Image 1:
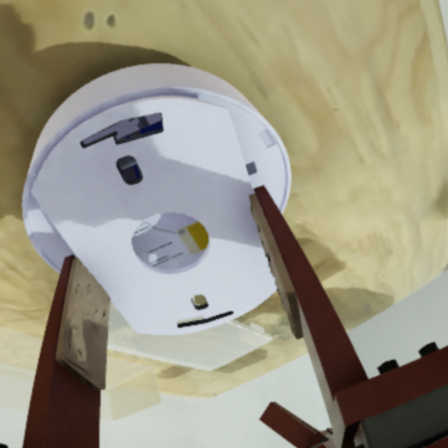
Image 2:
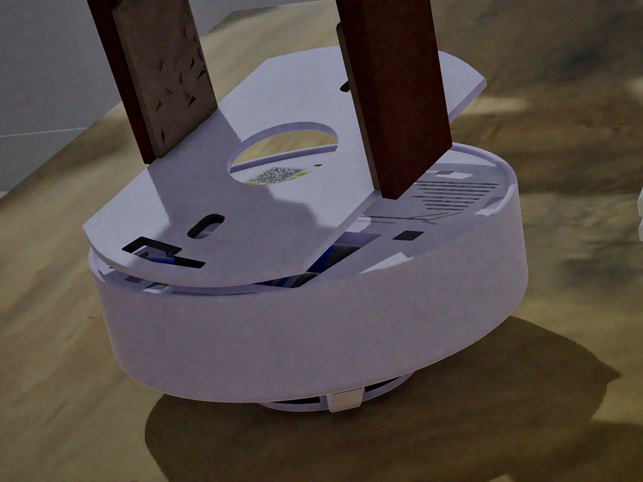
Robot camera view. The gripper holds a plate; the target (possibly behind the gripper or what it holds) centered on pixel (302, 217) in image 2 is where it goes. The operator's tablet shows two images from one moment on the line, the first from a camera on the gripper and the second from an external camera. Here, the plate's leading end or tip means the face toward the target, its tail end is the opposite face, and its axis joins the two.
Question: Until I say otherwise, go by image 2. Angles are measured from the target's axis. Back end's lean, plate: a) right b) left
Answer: b

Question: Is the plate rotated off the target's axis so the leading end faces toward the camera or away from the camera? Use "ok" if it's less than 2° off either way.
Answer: Away

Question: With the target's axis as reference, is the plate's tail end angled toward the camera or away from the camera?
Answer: Toward
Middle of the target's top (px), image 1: [161, 214]
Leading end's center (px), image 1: [169, 242]
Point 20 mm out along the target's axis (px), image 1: [172, 258]
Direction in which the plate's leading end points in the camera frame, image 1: [-0.08, -0.66, 0.75]
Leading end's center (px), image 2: [287, 160]
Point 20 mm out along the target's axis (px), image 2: [285, 133]
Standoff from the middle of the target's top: 13.9 mm
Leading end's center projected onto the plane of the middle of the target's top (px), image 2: [299, 218]
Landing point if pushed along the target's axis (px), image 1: [162, 213]
